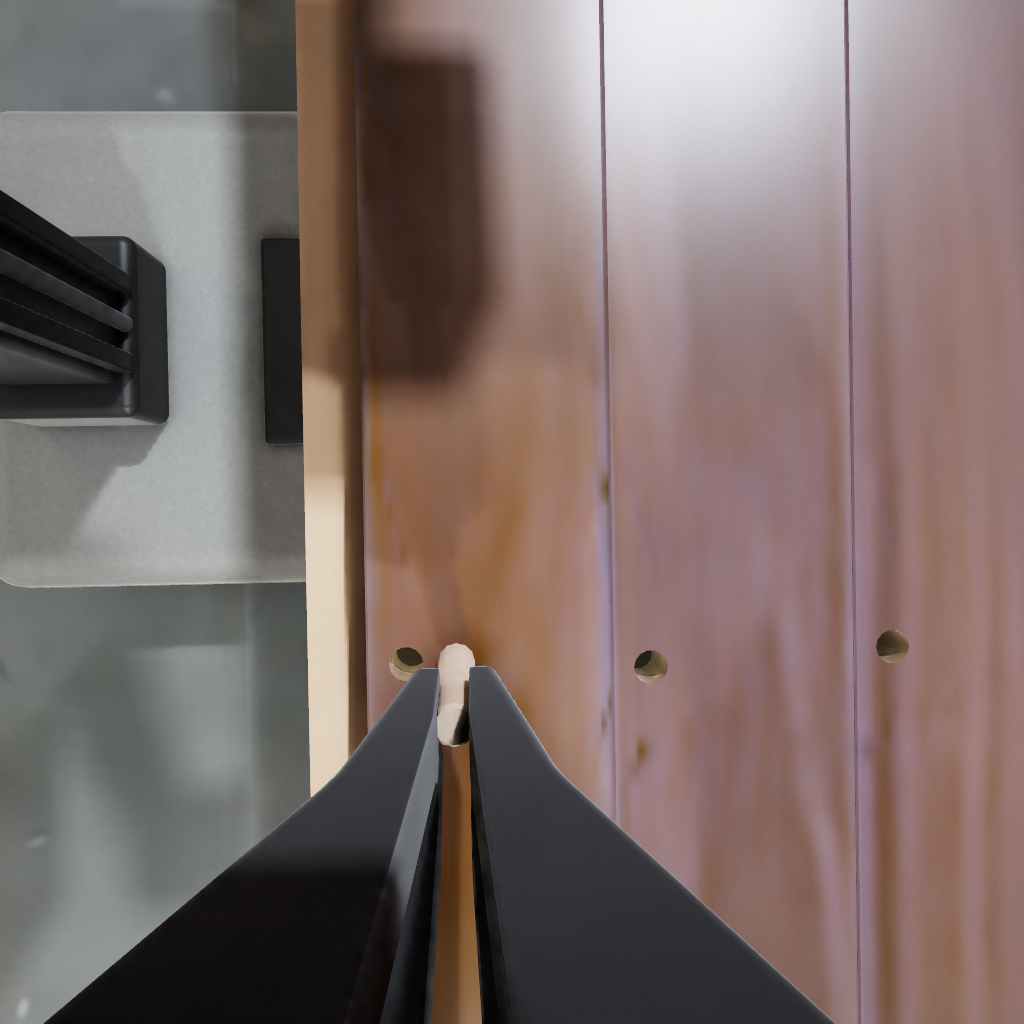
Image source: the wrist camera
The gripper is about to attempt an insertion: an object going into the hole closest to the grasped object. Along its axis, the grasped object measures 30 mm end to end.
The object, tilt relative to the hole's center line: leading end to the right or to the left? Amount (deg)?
Left, 1°
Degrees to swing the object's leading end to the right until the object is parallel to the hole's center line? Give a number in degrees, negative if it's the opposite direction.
1
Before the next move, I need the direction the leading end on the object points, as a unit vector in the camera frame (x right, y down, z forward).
[-0.05, -0.10, 0.99]
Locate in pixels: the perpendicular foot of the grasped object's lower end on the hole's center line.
[404, 667]
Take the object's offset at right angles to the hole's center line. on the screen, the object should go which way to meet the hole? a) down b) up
a
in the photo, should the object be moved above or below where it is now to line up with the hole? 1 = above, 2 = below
2
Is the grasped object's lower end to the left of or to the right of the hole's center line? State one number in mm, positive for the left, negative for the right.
-8
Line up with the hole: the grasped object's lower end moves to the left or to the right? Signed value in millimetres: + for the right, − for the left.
-8
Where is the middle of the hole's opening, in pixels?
[406, 664]
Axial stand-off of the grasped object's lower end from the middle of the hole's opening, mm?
Hard to tell when looking along the axis: probably 0 to 10 mm. A side view would settle it.
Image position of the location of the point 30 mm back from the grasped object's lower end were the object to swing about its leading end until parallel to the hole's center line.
[450, 705]
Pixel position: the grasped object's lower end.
[456, 659]
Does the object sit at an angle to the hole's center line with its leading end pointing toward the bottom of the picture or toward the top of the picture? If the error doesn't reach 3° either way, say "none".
Up
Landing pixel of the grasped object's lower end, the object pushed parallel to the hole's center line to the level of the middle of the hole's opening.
[457, 656]
